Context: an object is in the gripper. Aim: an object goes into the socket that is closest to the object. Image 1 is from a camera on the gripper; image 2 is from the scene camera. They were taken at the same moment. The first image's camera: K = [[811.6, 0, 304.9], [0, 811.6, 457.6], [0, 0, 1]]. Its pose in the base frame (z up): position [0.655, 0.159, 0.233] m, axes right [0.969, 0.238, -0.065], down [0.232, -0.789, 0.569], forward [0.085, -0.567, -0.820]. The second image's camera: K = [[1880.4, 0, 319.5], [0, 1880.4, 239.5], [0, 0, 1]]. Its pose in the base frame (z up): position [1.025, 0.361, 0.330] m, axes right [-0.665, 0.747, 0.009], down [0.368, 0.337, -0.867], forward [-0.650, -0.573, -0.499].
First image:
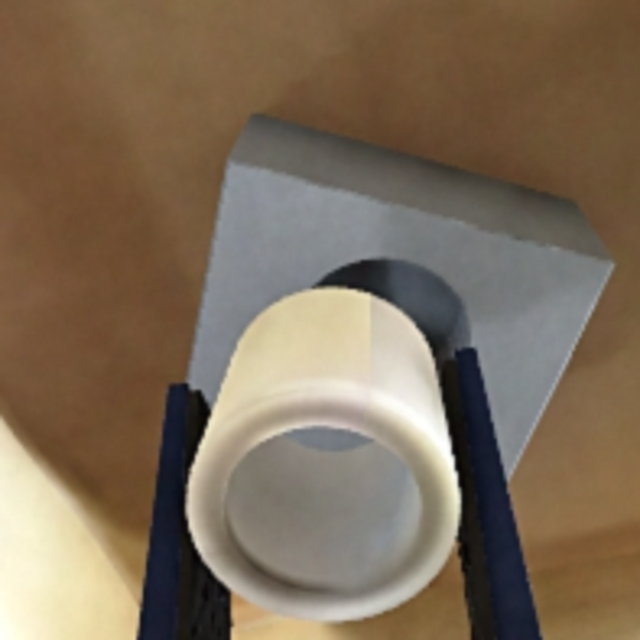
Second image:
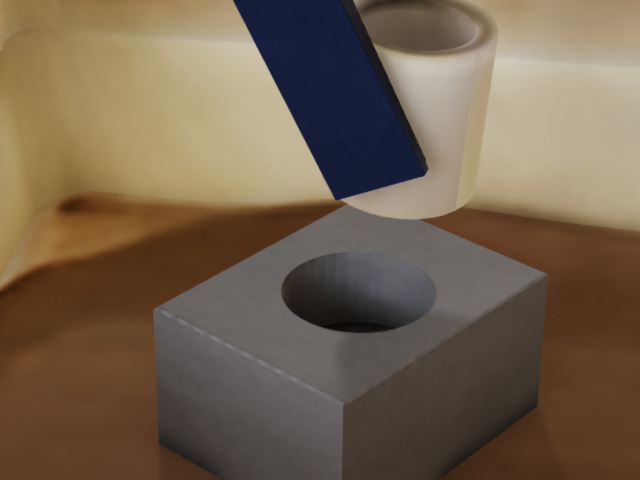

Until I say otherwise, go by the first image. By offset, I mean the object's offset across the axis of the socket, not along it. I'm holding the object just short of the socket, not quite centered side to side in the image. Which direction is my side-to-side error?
Leftward.

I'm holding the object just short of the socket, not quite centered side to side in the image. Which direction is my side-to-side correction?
Rightward.

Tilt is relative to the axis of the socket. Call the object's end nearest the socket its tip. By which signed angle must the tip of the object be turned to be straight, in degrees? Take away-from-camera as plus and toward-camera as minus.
-5°

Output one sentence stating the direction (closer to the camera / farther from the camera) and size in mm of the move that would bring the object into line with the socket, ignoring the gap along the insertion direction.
Move it 6.4 mm farther from the camera.

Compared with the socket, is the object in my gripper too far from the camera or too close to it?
It's too close to the camera.
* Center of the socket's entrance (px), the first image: (379, 344)
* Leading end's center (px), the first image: (332, 386)
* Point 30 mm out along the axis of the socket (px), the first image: (381, 409)
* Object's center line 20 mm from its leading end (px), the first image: (328, 432)
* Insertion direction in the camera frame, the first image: [0.06, -0.57, 0.82]
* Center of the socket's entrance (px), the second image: (358, 290)
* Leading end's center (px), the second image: (398, 180)
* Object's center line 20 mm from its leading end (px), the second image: (406, 115)
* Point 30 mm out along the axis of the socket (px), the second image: (360, 196)
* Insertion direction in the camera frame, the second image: [-0.01, 0.87, 0.50]
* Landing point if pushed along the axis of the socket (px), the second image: (395, 279)
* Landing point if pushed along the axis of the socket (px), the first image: (337, 319)
